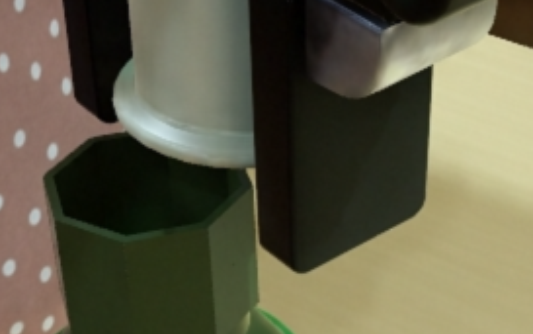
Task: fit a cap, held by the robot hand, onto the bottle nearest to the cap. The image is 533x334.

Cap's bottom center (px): (255, 96)
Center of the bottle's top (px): (148, 180)
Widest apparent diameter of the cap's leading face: 282 px
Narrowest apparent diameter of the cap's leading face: 140 px
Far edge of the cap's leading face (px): (246, 31)
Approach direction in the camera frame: [0.05, 0.74, 0.67]
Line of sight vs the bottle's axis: 58°
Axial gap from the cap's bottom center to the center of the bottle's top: 14.7 mm
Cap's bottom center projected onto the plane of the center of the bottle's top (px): (259, 194)
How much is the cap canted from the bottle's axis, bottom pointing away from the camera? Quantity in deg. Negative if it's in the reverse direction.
-1
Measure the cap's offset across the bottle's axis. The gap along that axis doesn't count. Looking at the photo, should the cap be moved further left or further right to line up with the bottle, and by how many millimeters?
Further left, 14.9 mm
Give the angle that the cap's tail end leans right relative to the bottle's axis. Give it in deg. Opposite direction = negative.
1
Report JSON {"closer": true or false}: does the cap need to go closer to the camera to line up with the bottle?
{"closer": false}
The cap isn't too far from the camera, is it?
No, it isn't.
